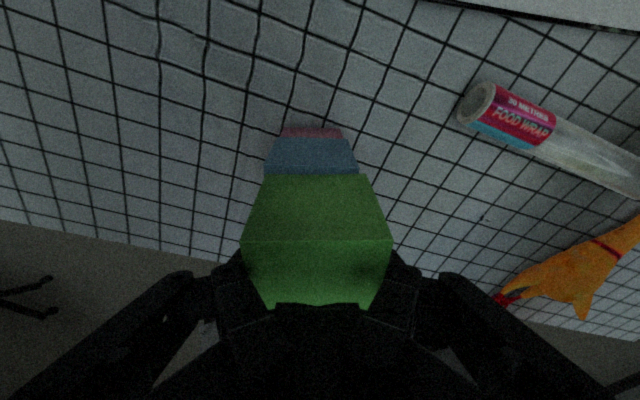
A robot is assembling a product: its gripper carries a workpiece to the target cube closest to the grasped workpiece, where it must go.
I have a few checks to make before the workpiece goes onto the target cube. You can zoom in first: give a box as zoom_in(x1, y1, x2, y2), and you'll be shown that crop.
zoom_in(170, 130, 400, 360)
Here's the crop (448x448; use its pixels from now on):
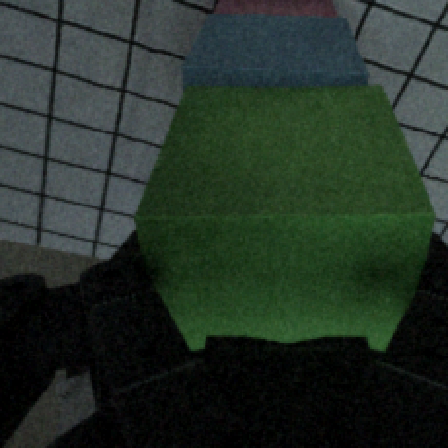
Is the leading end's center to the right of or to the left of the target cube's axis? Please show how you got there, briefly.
Leading end at [284, 160], target cube at [273, 151]
Gap along the axis ≈ 2.1 mm
Pushed straight on, it lands at [284, 158]
Its miss has a component of 11.6 px right
Scale that way ≈ 2.42 px/mm
Offset = 11.6 / 2.42 = 4.8 mm
So: right
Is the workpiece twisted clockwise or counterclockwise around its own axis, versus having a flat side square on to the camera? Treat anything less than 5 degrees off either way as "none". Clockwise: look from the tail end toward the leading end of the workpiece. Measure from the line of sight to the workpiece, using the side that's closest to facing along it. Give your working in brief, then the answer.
Across its leading end, its midline runs from [196, 161] to [372, 160]
Square to the camera, that would run from [196, 162] to [372, 159]
So it's rolled about 1° clockwise
So: none
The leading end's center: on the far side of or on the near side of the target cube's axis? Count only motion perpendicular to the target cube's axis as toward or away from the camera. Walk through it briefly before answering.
Leading end at [284, 160], target cube at [273, 151]
Gap along the axis ≈ 2.1 mm
Pushed straight on, it lands at [284, 158]
Its miss has a component of 6.5 px to the far side
Scale that way ≈ 2.01 px/mm
Offset = 6.5 / 2.01 = 3.2 mm
So: far side
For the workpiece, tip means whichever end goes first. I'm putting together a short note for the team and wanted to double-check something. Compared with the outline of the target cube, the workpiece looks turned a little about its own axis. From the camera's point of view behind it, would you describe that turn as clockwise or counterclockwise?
Counterclockwise
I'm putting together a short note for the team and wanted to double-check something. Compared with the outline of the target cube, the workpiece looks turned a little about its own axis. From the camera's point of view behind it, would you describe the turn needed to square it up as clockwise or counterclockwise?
Clockwise
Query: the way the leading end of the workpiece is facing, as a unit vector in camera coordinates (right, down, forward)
[-0.02, -0.54, 0.84]
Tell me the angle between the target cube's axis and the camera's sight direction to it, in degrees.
33 degrees
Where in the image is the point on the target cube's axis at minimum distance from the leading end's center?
[273, 154]
